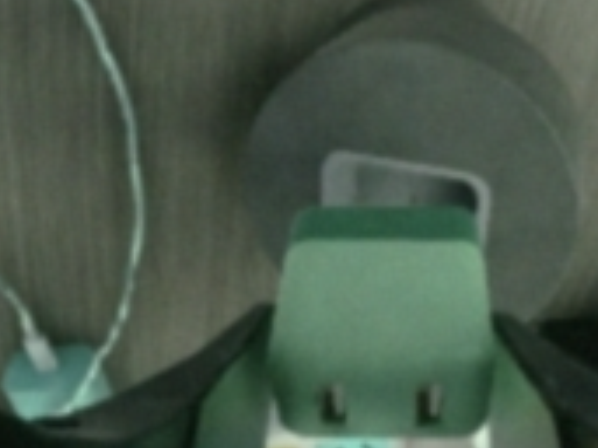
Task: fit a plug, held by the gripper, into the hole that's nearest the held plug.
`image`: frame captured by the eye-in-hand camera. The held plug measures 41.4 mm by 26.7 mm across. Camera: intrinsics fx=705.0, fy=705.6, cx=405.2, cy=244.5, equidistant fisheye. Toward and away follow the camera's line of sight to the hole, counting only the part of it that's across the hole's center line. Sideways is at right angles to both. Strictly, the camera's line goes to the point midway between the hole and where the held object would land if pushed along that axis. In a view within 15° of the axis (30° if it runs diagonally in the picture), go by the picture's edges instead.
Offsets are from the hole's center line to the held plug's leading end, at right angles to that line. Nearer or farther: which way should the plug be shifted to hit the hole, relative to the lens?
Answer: Farther
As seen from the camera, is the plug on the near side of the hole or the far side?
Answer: near
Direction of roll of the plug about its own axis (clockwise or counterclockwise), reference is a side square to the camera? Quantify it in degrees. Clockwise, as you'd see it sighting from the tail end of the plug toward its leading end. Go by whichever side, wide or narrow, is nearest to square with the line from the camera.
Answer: 2° counterclockwise
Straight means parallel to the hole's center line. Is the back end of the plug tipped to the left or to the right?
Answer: right
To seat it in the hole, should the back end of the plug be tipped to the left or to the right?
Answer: left
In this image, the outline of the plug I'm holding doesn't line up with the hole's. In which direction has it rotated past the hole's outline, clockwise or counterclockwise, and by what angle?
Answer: Counterclockwise, 3°.
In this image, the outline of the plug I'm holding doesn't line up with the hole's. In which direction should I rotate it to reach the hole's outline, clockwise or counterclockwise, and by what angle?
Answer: Clockwise, 3°.
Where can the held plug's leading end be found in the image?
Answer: (387, 205)
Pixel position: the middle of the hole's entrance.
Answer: (402, 212)
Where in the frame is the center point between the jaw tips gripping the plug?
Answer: (383, 300)
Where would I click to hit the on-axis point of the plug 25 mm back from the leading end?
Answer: (385, 273)
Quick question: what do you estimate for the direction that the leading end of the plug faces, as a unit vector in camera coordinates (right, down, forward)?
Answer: [0.00, -0.64, 0.77]
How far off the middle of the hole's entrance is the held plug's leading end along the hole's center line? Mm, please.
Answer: 23 mm
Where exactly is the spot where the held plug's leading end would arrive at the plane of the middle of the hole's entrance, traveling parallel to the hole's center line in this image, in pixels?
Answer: (411, 166)
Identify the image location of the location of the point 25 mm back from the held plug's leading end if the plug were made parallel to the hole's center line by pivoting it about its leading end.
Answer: (355, 259)
